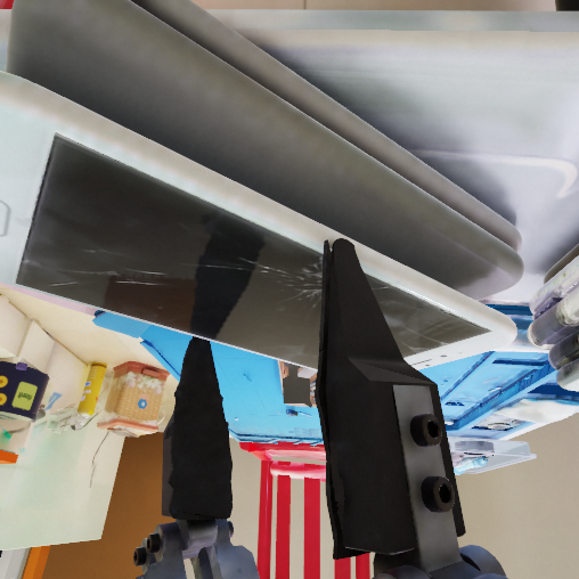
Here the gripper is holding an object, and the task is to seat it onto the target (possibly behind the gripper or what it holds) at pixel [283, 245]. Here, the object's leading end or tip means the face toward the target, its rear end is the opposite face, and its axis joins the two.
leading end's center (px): (263, 287)
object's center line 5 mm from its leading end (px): (261, 302)
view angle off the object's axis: 62°
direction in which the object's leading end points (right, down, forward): [0.06, -0.89, 0.46]
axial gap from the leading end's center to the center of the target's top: 13.5 mm
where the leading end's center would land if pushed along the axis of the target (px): (267, 250)
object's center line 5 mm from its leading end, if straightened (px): (261, 302)

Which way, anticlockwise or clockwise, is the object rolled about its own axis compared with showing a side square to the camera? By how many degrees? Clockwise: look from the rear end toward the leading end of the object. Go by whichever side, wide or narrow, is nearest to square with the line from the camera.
clockwise, 29°

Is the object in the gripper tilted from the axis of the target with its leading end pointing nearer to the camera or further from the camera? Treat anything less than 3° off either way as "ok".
ok

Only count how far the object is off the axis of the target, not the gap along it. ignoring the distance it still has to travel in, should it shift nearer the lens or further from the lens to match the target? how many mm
nearer the lens, 3.8 mm

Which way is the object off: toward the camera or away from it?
Away from the camera, 3.8 mm.
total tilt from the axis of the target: 0°
